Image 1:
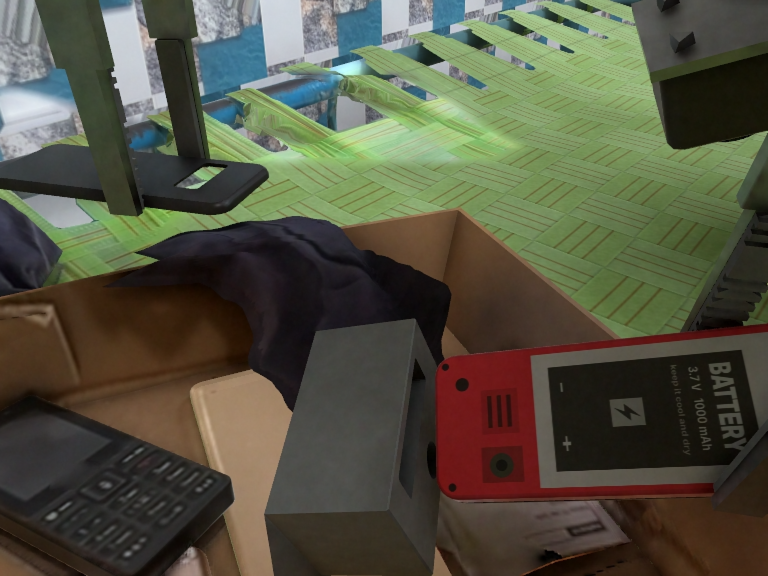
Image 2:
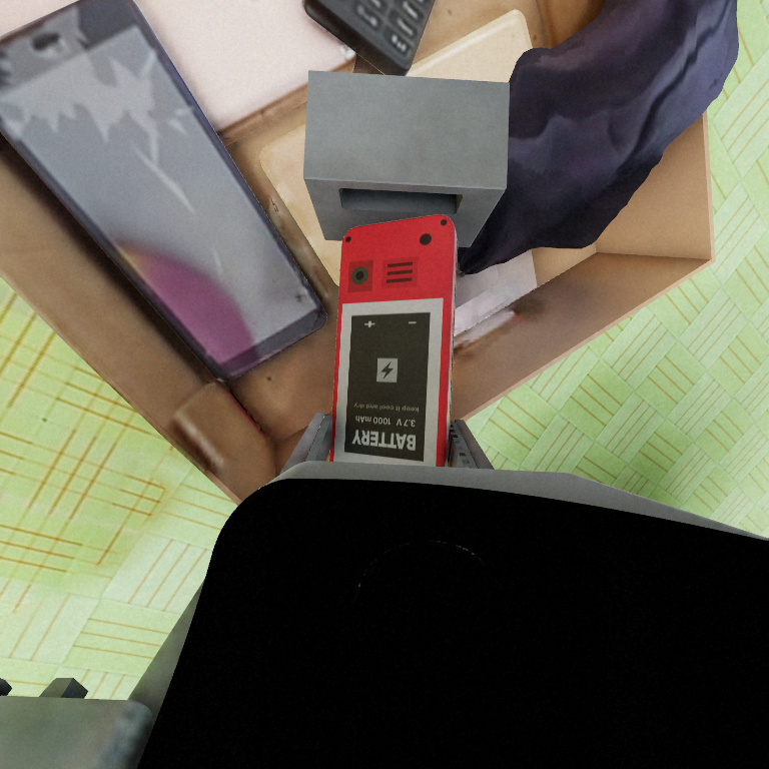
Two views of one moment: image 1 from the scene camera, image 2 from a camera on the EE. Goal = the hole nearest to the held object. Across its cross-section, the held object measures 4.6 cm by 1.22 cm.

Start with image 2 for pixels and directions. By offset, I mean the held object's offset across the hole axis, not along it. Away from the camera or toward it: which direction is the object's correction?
Toward the camera.
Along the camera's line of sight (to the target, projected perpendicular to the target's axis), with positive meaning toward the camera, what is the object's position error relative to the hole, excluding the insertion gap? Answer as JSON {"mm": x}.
{"mm": -4}
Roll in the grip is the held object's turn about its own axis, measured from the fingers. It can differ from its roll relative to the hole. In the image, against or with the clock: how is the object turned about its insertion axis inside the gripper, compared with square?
against the clock
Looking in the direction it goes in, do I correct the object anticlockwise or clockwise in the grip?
clockwise
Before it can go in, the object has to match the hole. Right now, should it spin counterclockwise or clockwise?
clockwise
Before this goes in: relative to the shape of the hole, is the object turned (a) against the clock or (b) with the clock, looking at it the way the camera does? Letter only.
a
